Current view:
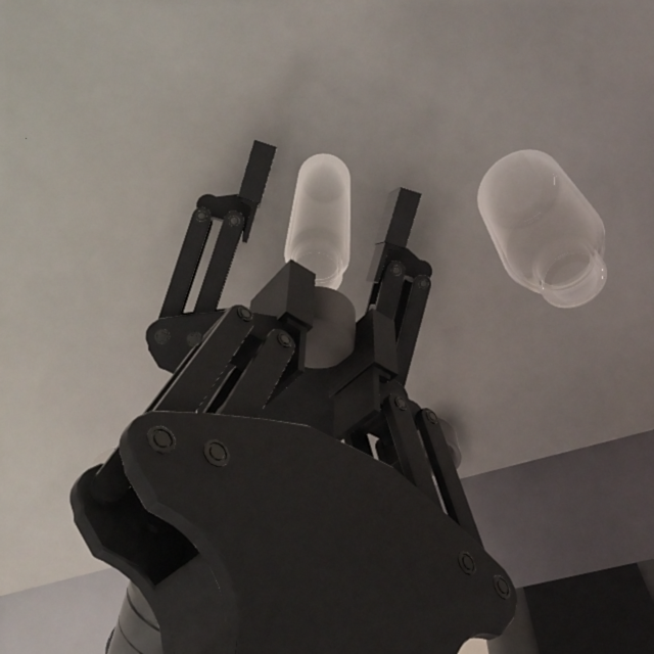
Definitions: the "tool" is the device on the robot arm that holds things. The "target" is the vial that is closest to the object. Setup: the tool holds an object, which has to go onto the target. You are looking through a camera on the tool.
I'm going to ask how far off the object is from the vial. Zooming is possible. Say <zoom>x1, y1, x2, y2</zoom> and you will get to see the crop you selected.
<zoom>240, 240, 390, 390</zoom>
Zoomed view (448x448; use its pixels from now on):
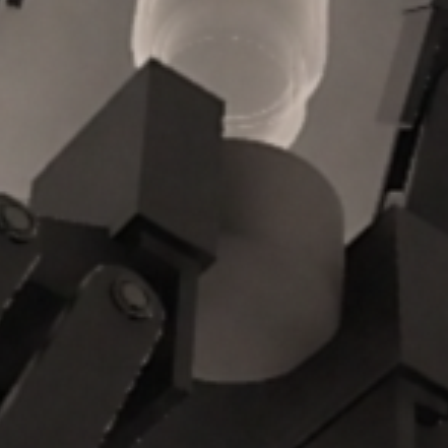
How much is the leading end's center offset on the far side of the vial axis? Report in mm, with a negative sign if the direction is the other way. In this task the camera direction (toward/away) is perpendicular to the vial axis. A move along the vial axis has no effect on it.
1
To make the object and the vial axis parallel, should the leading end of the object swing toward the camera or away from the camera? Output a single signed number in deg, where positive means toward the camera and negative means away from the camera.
-14
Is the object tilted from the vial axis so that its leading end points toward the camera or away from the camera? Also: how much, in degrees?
Toward, 14 degrees
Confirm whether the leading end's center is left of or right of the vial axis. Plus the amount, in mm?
Right, 2 mm
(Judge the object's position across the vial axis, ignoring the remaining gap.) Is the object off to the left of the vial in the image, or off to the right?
It's off to the right.
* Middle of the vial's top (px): (223, 108)
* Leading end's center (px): (232, 213)
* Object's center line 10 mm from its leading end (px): (225, 294)
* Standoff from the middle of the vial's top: 18 mm
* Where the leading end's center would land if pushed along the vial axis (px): (240, 117)
